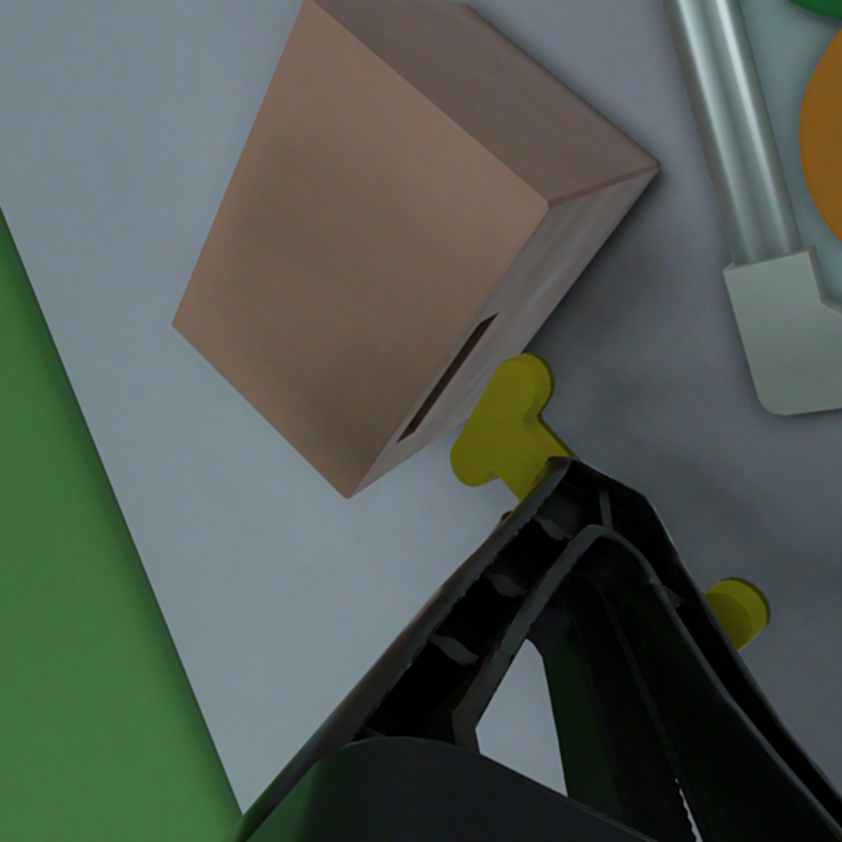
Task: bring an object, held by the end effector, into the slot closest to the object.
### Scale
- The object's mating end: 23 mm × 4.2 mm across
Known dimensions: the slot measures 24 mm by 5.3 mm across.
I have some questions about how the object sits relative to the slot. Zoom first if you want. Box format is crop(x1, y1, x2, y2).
crop(340, 200, 630, 490)
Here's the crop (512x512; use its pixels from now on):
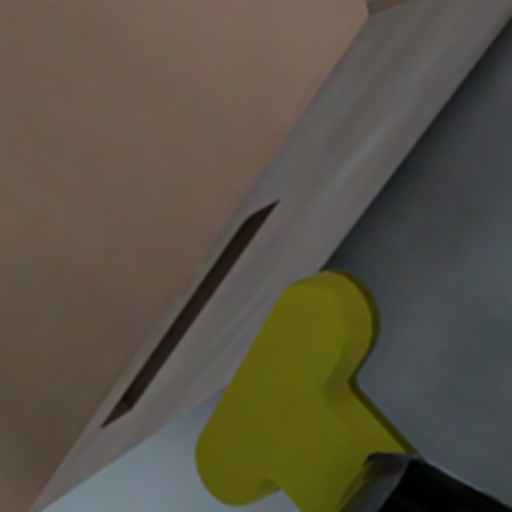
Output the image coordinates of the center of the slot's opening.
(184, 320)
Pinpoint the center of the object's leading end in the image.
(250, 358)
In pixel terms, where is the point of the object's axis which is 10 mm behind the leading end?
(334, 452)
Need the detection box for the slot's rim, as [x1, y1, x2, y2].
[96, 198, 281, 432]
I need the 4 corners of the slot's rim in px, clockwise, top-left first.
(246, 216), (281, 198), (131, 409), (96, 432)
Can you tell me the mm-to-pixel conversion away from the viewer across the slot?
2.6
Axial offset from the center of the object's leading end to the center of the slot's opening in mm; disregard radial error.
5 mm
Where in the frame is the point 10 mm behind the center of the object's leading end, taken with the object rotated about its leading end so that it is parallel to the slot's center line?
(345, 447)
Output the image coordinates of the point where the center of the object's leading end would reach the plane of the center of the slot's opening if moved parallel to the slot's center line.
(199, 311)
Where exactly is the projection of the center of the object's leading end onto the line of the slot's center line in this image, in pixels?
(236, 368)
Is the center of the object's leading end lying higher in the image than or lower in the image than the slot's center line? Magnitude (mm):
higher, 1 mm
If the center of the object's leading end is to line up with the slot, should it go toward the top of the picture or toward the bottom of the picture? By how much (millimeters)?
down, 1 mm
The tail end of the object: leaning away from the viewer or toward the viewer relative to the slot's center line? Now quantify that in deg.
toward, 10.3°
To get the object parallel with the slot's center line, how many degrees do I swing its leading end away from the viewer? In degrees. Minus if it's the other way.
-10.3
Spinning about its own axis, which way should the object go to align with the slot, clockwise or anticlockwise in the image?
It should go clockwise.
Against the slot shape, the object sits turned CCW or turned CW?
CCW
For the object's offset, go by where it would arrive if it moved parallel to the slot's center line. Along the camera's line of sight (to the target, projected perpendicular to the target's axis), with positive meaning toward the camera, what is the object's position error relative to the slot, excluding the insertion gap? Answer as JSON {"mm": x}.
{"mm": -2}
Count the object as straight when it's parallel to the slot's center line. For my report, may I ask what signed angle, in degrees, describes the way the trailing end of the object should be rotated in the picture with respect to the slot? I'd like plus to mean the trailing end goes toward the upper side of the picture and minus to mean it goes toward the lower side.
+5.1°
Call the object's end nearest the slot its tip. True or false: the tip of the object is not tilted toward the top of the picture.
False
